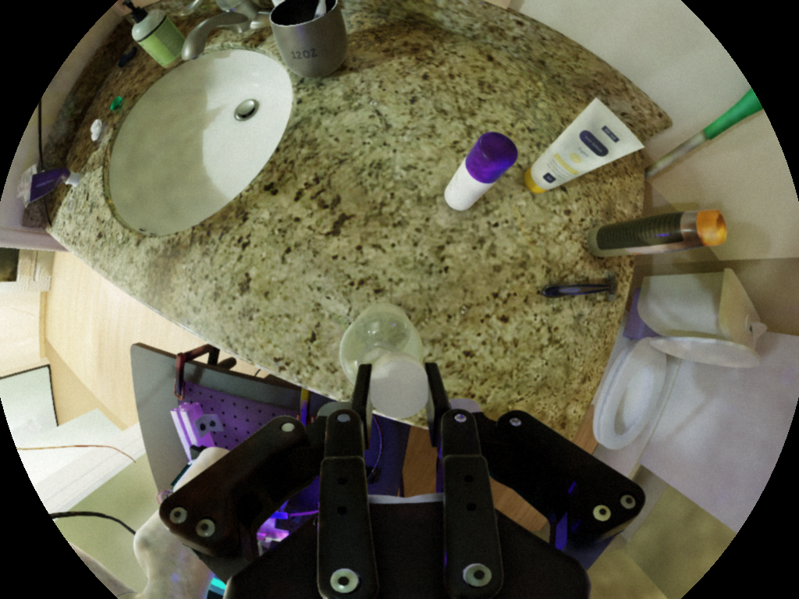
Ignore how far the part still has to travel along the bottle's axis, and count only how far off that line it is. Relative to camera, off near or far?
Near
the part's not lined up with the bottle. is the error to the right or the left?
to the right
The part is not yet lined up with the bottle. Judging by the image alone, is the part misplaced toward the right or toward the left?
Toward the right
